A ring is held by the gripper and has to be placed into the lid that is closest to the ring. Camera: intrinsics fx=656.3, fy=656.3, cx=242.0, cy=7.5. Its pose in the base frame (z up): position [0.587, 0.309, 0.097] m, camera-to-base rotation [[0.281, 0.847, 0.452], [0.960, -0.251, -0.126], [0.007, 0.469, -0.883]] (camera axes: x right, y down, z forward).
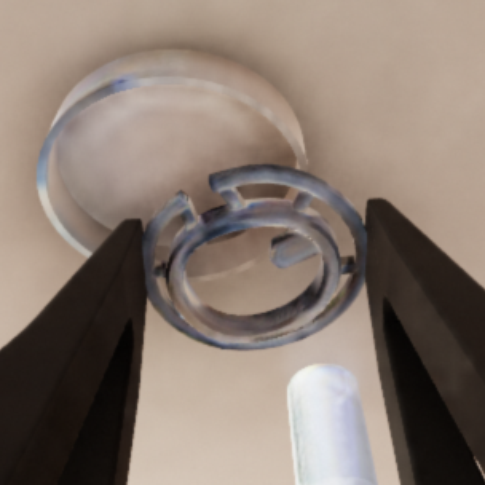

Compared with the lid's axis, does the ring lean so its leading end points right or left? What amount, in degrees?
0°
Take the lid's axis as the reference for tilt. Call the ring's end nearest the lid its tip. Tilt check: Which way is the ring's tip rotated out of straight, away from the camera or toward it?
The tip is rotated 4° away from the camera.
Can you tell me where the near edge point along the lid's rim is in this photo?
x=175, y=83
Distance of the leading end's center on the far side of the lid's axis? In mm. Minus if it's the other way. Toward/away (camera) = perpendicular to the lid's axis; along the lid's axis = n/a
+6
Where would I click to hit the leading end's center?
x=250, y=257
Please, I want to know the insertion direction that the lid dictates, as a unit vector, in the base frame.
[0.00, 0.00, -1.00]
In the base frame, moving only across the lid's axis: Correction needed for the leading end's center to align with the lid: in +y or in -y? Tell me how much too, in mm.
-y, 11 mm
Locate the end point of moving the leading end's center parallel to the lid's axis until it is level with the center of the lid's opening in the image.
x=249, y=218
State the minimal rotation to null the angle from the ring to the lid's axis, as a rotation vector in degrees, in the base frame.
[1, 4, 0]
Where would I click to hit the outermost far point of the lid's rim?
x=173, y=278
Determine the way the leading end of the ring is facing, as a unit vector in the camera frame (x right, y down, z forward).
[-0.01, -0.41, 0.91]
